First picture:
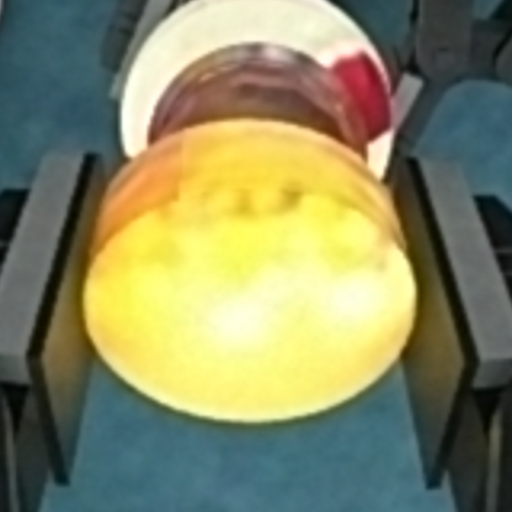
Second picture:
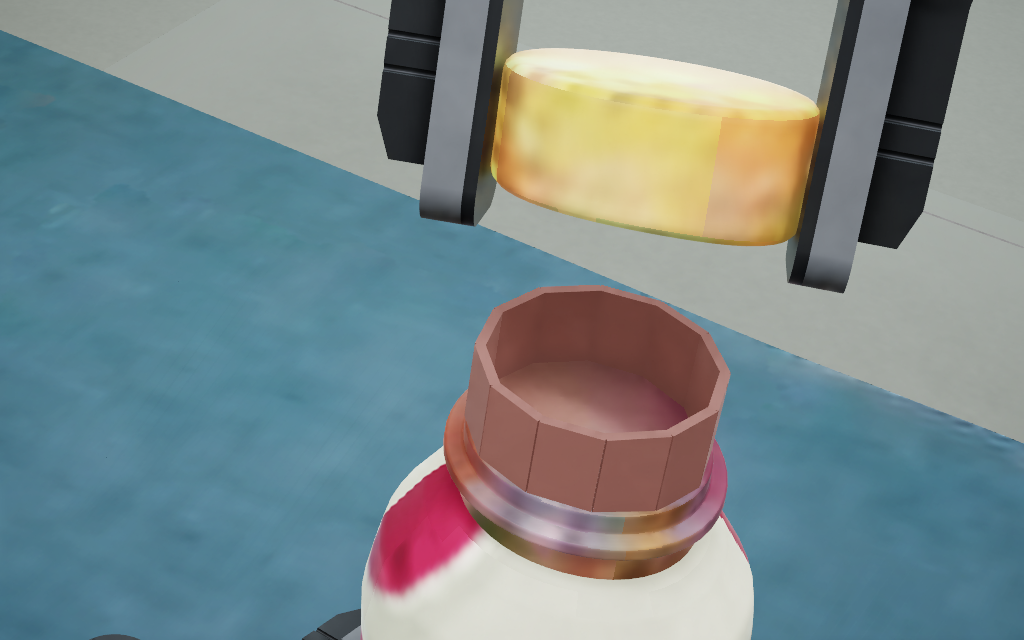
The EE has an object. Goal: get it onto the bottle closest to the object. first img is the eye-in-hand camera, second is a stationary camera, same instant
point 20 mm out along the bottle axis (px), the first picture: [258, 219]
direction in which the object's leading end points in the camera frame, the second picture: [-0.14, 0.94, 0.30]
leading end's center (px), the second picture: [644, 206]
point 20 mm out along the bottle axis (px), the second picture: [626, 228]

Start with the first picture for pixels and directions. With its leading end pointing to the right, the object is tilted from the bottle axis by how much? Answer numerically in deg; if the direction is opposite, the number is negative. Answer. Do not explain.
-1
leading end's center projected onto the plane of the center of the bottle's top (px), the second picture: [618, 351]
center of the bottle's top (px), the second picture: [603, 357]
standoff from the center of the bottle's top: 22.4 mm

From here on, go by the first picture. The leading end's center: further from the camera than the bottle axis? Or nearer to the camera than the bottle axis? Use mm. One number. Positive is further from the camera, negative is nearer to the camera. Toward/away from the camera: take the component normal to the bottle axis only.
2.0
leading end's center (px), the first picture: [245, 239]
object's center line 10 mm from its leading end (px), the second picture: [658, 127]
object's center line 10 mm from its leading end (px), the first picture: [246, 290]

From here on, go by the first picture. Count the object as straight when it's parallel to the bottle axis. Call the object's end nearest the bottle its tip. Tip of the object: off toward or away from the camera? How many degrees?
Toward, 18°

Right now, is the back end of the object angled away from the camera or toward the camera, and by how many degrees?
Away from the camera, 18 degrees
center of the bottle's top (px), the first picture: [257, 178]
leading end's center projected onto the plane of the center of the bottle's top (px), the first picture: [246, 191]

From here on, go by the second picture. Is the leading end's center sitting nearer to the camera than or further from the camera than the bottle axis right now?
further

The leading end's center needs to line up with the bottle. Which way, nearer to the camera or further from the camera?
nearer
